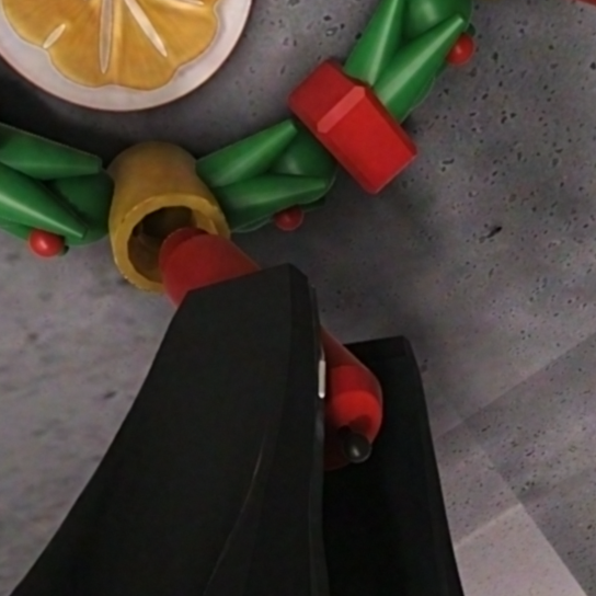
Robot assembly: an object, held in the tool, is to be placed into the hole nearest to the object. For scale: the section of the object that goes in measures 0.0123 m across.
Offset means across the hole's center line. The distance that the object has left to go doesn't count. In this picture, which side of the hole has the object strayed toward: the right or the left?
It has strayed toward the right.
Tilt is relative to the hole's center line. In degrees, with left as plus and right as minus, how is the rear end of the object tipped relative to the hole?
-10°
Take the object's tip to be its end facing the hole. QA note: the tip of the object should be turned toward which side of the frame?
Right
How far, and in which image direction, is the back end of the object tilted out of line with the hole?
10° to the right
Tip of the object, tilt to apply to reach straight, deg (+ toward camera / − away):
5°
